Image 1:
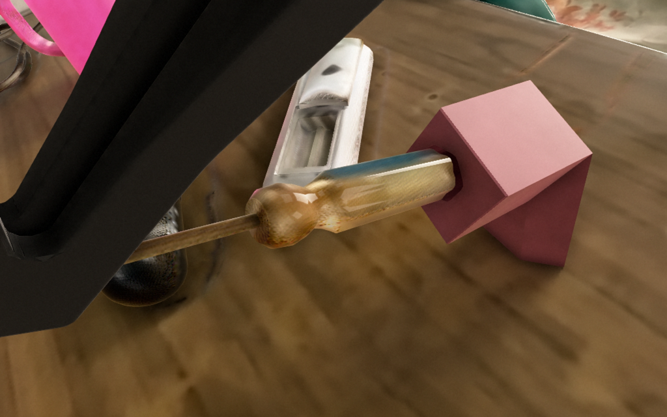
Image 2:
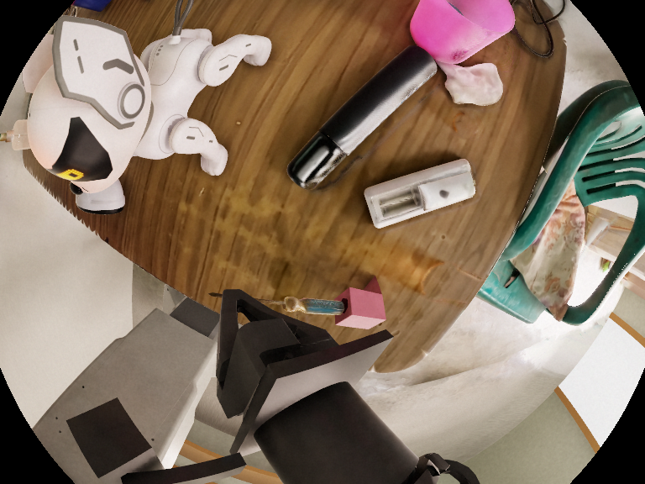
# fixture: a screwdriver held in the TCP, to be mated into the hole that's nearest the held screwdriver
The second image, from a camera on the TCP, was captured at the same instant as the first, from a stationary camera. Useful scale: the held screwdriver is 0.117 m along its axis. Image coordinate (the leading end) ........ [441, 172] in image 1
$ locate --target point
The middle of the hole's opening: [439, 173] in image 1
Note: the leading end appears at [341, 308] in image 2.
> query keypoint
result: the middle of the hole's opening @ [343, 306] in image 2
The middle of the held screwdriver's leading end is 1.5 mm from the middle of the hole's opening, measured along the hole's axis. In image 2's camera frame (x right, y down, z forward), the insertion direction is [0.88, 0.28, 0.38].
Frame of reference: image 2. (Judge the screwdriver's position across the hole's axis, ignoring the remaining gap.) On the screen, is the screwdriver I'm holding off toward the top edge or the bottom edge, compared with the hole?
bottom
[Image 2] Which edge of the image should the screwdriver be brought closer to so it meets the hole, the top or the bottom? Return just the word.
top
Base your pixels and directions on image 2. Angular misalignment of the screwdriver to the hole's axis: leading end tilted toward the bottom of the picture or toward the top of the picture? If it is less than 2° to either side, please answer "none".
Up
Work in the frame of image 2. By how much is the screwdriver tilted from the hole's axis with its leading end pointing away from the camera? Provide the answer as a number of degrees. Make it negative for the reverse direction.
+6
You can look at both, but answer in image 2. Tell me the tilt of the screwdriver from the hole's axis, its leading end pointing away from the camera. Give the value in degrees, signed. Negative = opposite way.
+6
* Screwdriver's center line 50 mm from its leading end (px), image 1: [282, 214]
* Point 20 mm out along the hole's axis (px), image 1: [384, 196]
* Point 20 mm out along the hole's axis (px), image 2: [324, 302]
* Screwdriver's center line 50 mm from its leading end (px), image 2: [291, 304]
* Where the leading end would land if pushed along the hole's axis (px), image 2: [343, 308]
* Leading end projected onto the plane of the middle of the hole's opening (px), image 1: [445, 171]
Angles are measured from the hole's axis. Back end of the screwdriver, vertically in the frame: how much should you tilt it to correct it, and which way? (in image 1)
5°, down
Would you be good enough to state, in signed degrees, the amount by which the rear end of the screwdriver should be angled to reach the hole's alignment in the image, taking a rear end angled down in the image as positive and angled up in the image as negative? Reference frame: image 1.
+5°
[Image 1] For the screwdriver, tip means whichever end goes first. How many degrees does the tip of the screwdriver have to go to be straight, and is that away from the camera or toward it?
7°, toward the camera
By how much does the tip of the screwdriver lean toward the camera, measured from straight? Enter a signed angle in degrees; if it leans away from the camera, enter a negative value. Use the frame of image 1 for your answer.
-7°
